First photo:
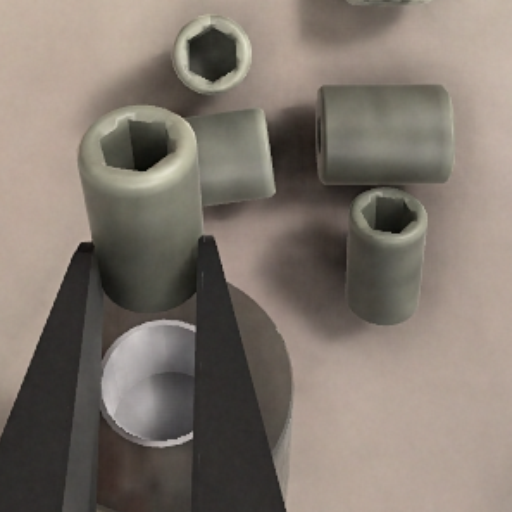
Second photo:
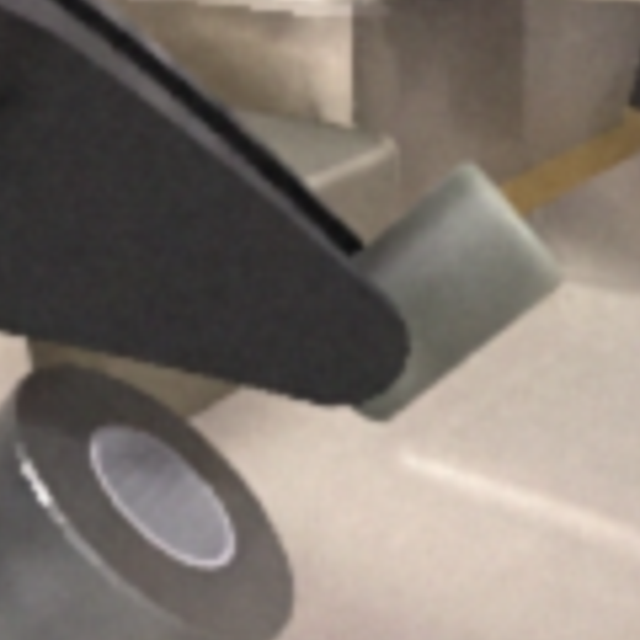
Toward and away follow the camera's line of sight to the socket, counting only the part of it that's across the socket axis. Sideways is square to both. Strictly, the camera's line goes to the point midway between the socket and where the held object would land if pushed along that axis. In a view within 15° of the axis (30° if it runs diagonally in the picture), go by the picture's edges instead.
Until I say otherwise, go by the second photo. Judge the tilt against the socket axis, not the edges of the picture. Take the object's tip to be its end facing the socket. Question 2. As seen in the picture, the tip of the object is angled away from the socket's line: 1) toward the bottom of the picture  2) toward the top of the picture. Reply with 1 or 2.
2

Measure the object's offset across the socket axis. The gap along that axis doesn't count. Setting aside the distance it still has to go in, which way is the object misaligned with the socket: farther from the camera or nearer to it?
Farther

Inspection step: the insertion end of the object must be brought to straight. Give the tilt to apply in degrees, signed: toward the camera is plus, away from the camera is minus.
-3.3°

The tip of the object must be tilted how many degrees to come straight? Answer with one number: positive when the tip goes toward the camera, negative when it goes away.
-3.3°

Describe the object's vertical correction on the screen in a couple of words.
Move it up
